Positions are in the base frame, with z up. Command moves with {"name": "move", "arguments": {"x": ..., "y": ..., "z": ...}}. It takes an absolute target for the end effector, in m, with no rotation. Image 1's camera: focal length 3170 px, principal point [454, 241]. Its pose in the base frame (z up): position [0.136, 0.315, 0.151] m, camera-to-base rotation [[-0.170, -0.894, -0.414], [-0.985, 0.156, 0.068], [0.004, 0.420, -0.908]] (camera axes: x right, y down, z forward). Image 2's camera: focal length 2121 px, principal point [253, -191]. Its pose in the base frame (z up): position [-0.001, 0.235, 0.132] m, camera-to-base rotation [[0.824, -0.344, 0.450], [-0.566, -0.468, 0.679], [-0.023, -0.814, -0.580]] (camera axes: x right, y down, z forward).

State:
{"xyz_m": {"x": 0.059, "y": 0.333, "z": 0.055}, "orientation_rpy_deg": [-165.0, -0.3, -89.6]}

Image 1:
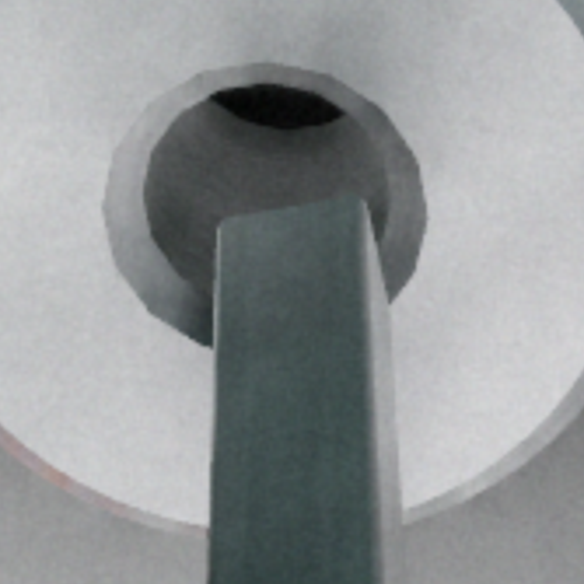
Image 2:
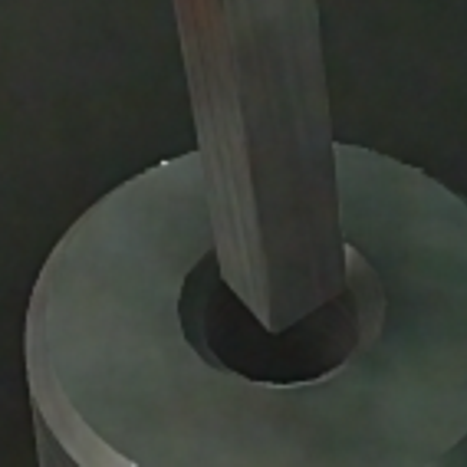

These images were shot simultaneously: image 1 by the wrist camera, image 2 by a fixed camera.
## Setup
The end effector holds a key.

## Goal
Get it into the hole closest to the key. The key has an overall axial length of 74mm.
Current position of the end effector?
{"x": 0.059, "y": 0.333, "z": 0.055}
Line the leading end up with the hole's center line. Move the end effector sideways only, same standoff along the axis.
{"name": "move", "arguments": {"x": 0.060, "y": 0.335, "z": 0.055}}
